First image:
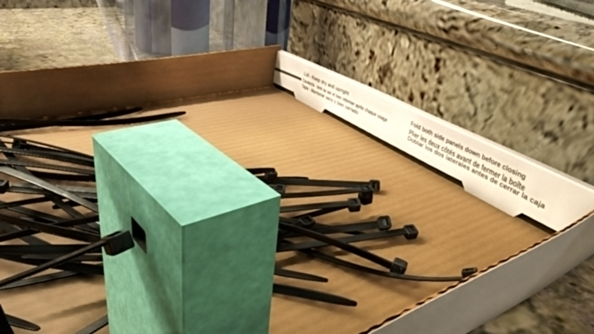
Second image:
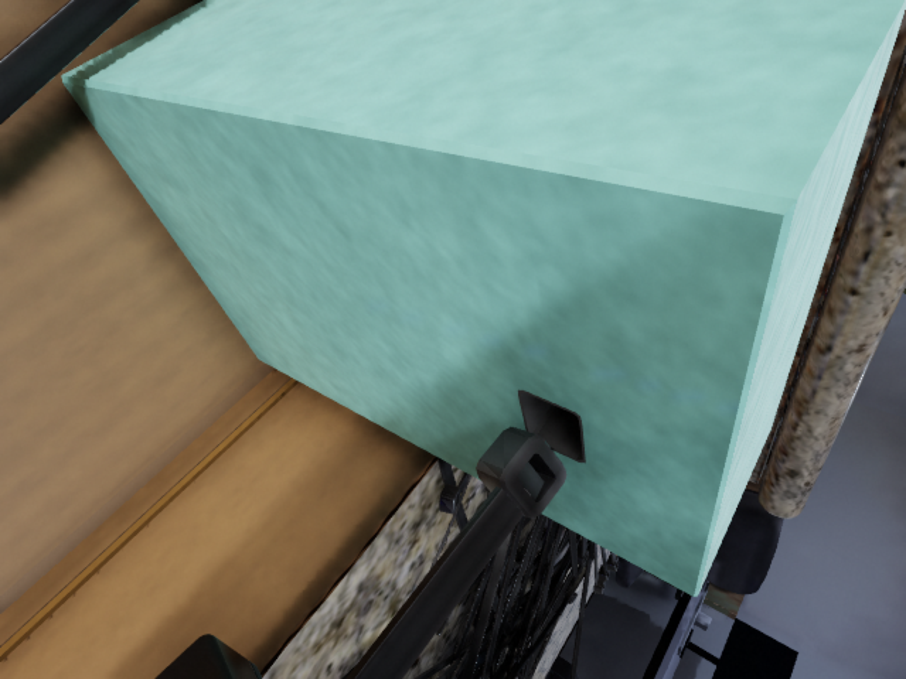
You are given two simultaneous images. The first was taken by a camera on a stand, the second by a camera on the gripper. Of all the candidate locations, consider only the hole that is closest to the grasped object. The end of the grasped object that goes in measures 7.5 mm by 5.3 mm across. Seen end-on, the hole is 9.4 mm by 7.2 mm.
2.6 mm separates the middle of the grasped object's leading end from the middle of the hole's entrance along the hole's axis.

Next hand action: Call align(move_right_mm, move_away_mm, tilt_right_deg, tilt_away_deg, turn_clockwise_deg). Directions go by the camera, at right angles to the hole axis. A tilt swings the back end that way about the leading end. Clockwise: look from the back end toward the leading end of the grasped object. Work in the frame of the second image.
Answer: align(-0.2, 0.0, 3, -3, 27)
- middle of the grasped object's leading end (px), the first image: (130, 237)
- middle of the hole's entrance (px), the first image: (138, 234)
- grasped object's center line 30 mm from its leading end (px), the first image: (15, 280)
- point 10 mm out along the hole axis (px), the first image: (103, 245)
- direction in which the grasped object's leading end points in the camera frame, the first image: [0.77, -0.29, 0.58]
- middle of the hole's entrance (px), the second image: (552, 427)
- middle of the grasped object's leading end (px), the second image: (541, 446)
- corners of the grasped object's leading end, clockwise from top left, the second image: (509, 419), (541, 426), (574, 473), (542, 463)
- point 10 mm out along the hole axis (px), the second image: (503, 499)
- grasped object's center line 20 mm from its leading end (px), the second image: (423, 601)
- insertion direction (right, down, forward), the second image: [0.58, -0.68, 0.46]
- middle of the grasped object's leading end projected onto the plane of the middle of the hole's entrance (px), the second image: (553, 428)
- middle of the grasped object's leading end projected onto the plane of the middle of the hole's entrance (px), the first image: (138, 234)
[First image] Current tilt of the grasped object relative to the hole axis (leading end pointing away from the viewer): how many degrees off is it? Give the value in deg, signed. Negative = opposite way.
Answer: -1
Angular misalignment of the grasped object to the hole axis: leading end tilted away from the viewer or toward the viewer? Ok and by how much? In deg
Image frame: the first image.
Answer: toward, 1°
